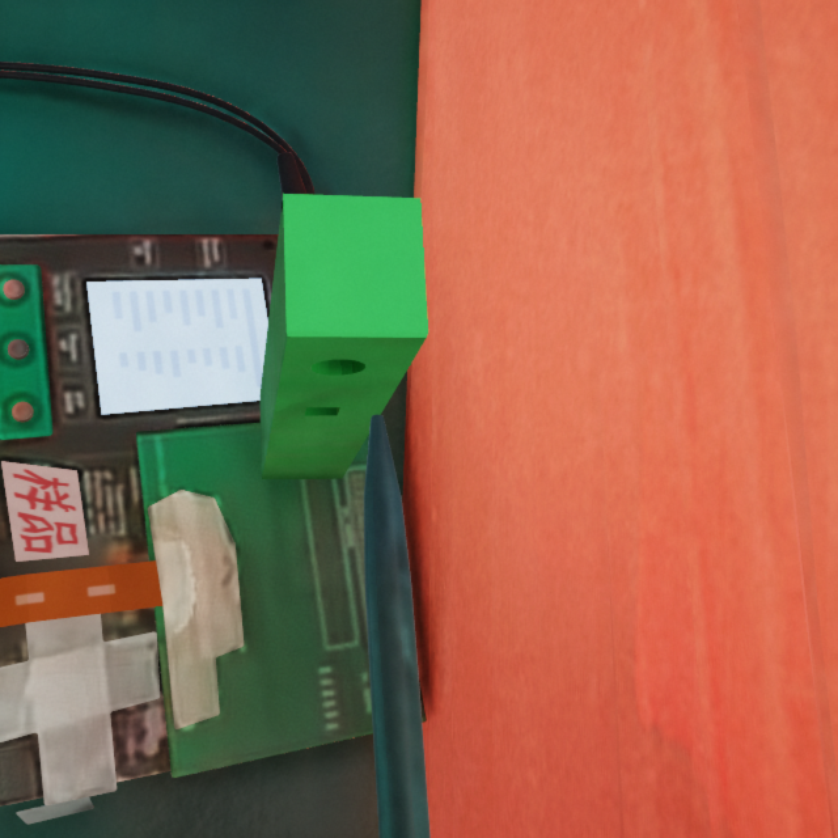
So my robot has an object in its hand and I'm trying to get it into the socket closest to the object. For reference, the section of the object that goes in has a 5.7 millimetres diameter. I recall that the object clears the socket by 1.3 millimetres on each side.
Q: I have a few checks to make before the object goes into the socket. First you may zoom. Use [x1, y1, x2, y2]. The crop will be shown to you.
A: [200, 310, 530, 640]
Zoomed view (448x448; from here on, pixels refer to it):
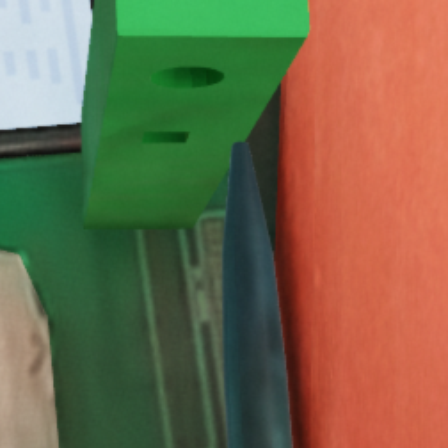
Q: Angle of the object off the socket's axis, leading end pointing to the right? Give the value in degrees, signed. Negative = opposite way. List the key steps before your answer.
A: Leading end at (240, 142)
20 mm back along its center line: (251, 320)
If it were straight, that would be at (248, 324)
The difference has a component of 3.2 px to the right
At about 9.41 px/mm, that's 3.2 / 9.41 = 0.3 mm
Its rear end leans asin(0.3 / 20) = 1° that way, so its leading end points to the left
=> -1
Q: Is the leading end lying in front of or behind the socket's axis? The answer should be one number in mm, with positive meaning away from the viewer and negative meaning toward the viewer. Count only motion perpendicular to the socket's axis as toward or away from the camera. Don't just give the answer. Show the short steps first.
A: Leading end at (240, 142), socket at (187, 77)
Gap along the axis ≈ 6.9 mm
Pushed straight in, it lands at (237, 82)
Its miss has a component of 7.1 px away from the viewer
Scale that way ≈ 2.55 px/mm
Offset = 7.1 / 2.55 = 2.8 mm
=> +2.8
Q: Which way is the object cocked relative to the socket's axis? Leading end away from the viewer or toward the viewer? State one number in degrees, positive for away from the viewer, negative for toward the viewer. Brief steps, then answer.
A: Leading end at (240, 142)
20 mm back along its center line: (251, 320)
If it were straight, that would be at (248, 324)
The difference has a component of 2.2 px toward the viewer
At about 1.04 px/mm, that's 2.2 / 1.04 = 2.1 mm
Its rear end leans asin(2.1 / 20) = 6° that way, so its leading end points away from the viewer
=> +6
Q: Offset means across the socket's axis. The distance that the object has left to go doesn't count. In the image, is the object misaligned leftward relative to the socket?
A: No
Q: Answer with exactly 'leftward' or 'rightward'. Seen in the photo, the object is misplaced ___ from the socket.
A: rightward
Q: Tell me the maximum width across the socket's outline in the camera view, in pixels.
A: 76
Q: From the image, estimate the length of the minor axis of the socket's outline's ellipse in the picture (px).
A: 21
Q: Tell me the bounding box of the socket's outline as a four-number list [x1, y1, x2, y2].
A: [149, 66, 224, 88]
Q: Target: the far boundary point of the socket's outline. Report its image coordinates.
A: (188, 88)
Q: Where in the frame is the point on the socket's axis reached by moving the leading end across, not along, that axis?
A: (189, 138)
